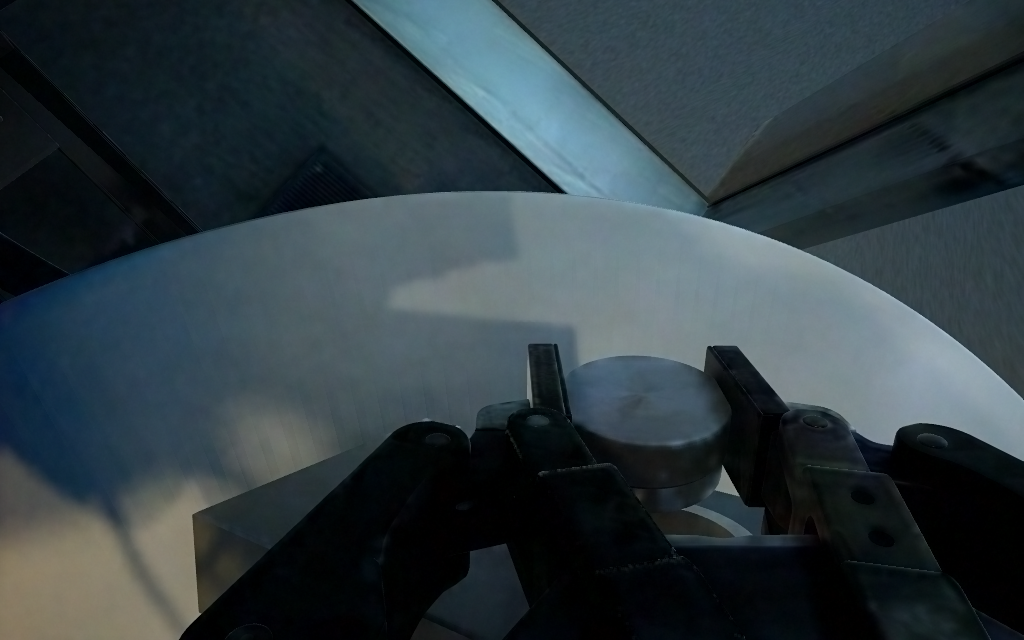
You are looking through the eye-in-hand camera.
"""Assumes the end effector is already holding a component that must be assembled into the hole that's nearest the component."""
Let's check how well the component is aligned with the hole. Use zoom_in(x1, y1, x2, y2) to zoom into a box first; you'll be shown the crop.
zoom_in(410, 190, 860, 640)
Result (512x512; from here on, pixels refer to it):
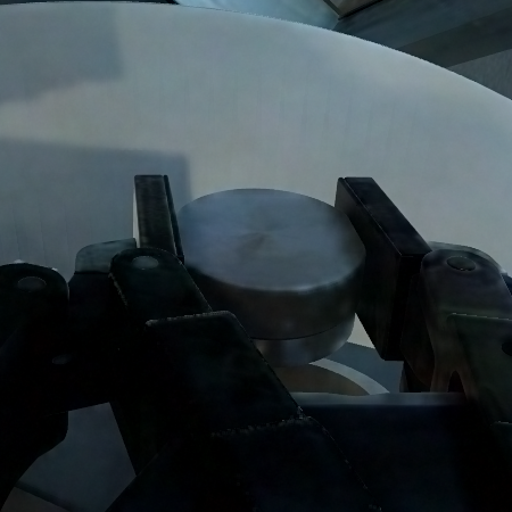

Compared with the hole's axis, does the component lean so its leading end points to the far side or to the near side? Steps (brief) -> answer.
Leading end at (259, 306)
10 mm back along its center line: (262, 265)
If it were straight, that would be at (262, 260)
The difference has a component of 3.9 px to the near side
At about 1.57 px/mm, that's 3.9 / 1.57 = 2.5 mm
Its back end leans asin(2.5 / 10) = 14° that way, so its leading end points to the far side
Answer: Far side

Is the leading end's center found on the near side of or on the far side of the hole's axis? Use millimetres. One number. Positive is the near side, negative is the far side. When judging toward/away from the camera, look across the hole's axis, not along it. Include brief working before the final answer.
Leading end at (259, 306), hole at (281, 399)
Gap along the axis ≈ 22.0 mm
Pushed straight in, it lands at (253, 404)
Its miss has a component of 7.7 px to the near side
Scale that way ≈ 2.28 px/mm
Offset = 7.7 / 2.28 = 3.4 mm
Answer: 3.4

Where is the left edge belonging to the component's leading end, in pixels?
(169, 296)

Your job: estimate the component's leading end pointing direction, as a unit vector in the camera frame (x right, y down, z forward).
[0.02, 0.91, 0.42]

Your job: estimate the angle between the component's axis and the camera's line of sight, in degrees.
54

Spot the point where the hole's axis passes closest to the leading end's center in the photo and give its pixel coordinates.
(287, 303)
